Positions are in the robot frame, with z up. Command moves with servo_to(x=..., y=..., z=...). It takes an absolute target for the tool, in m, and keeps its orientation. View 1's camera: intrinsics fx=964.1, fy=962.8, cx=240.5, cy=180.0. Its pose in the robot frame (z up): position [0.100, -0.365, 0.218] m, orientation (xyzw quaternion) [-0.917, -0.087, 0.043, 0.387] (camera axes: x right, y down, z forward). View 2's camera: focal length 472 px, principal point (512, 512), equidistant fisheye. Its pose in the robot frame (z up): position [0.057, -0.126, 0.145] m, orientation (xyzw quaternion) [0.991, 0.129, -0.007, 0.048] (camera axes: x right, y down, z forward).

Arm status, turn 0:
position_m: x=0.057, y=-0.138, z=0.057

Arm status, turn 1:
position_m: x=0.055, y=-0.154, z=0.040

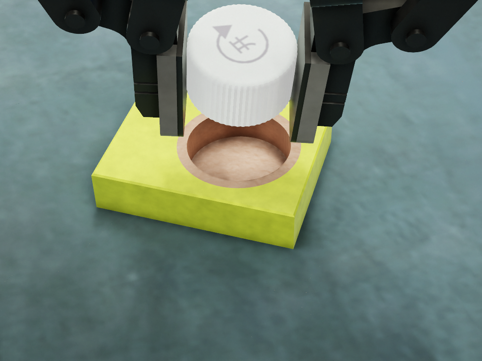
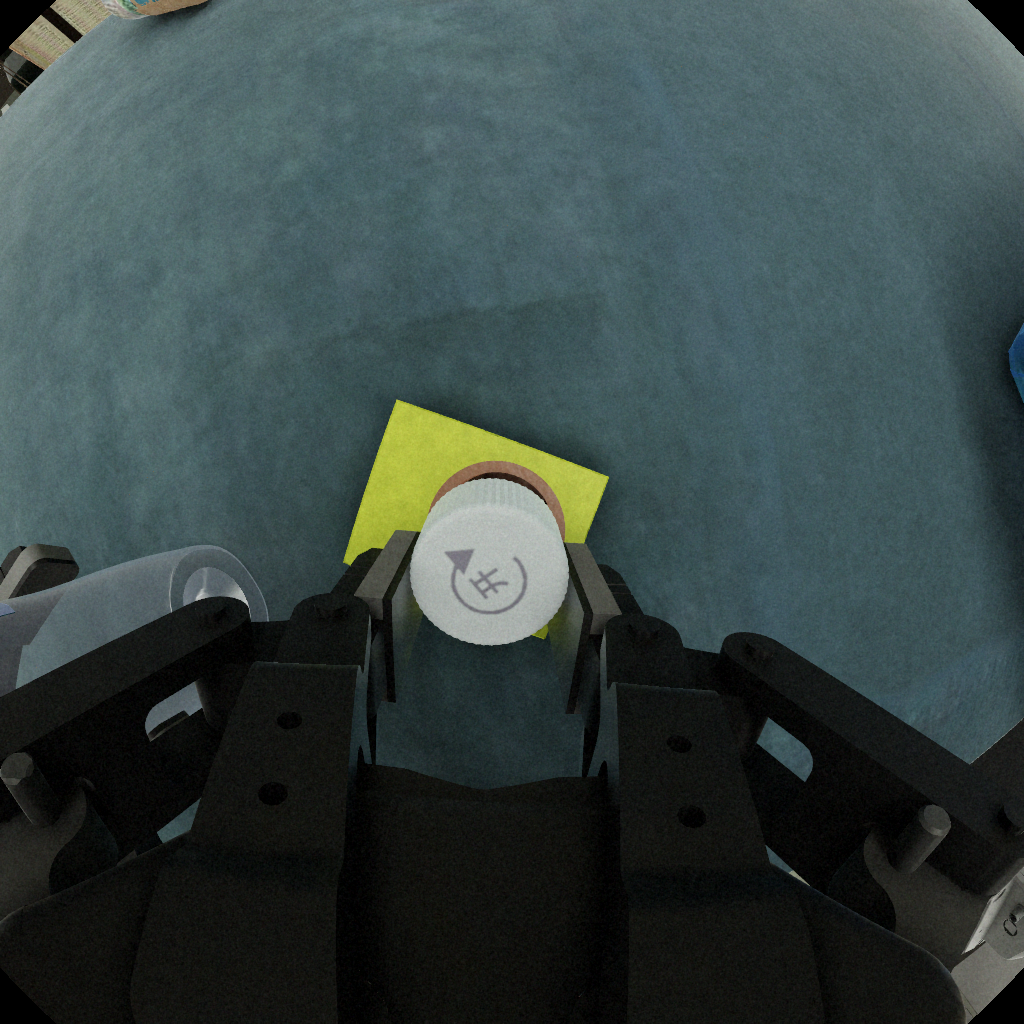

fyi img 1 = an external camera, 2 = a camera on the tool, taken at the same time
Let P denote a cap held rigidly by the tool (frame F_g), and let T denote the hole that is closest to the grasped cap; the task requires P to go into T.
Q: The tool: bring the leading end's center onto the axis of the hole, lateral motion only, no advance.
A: servo_to(x=0.054, y=-0.154, z=0.040)
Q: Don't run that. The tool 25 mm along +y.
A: servo_to(x=0.055, y=-0.129, z=0.040)
